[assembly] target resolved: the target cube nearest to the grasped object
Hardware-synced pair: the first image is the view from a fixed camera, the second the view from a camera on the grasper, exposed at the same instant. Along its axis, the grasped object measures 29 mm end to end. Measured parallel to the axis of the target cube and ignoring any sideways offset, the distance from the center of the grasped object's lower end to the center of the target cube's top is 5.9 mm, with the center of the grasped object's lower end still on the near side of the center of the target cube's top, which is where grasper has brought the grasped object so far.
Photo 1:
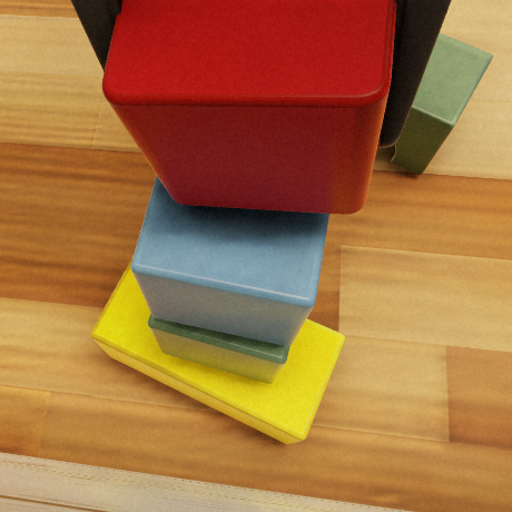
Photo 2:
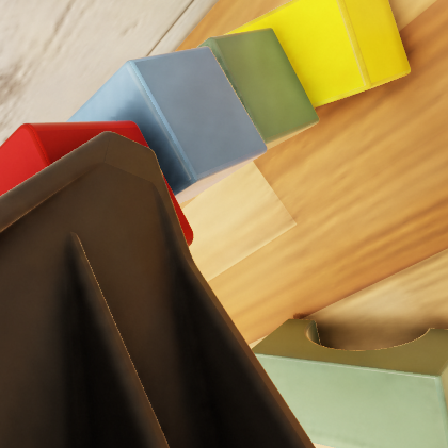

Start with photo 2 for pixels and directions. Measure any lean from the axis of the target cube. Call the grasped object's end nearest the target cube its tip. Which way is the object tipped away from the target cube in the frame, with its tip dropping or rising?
dropping

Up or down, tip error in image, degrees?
Down 8°

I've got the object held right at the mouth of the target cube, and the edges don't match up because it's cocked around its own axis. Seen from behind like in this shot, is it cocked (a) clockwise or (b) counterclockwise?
b

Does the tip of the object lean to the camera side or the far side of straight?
It leans to the far side, by 7°.

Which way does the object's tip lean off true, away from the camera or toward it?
Away

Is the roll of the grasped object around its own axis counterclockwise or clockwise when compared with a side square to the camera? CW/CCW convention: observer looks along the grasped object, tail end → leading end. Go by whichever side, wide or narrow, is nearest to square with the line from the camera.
counterclockwise
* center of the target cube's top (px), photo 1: (238, 203)
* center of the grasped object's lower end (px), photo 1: (273, 123)
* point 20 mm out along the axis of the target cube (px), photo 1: (243, 129)
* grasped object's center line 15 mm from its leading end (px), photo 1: (263, 63)
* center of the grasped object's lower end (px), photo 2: (119, 210)
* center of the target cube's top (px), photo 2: (120, 151)
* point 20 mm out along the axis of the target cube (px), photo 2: (51, 174)
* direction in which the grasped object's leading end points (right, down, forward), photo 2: [0.65, -0.12, 0.75]
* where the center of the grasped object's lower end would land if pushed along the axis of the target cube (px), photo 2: (137, 202)
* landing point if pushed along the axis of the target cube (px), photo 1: (269, 144)

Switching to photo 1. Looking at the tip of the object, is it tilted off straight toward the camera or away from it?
Away

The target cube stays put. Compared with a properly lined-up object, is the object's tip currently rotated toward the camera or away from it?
The tip is rotated 6° away from the camera.

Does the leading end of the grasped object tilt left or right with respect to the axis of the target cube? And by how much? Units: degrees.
9° right

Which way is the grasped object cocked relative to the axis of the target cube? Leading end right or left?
right
